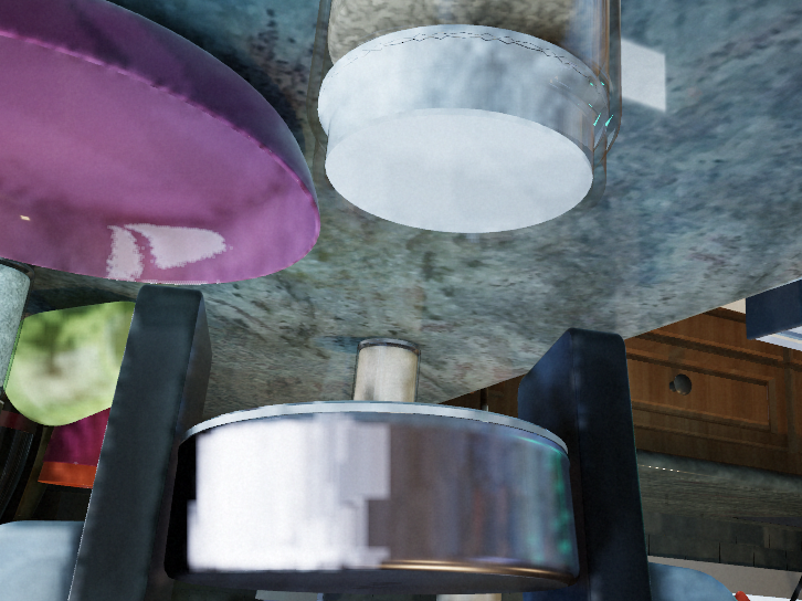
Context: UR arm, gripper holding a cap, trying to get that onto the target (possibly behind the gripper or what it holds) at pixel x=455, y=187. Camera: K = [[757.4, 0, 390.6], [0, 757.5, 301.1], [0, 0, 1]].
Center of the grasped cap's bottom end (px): (373, 452)
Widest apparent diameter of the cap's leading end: 388 px
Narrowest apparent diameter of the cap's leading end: 88 px
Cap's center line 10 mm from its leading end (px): (371, 541)
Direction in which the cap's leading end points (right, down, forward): [0.01, -0.92, 0.40]
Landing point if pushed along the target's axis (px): (403, 166)
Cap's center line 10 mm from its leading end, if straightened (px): (364, 542)

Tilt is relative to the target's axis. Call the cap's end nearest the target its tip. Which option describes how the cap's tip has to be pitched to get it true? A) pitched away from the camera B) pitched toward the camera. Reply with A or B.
B

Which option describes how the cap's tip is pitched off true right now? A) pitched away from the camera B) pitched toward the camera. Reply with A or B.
A

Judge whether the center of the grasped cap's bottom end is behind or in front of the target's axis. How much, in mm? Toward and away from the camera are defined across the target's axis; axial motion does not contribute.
5.0 mm in front

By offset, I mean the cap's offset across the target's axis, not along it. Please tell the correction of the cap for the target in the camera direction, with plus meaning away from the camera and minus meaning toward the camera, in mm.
+5.0 mm

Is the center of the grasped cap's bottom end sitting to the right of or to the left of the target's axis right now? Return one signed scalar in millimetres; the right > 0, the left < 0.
-7.3

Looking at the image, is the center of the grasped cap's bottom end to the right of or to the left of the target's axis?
Left
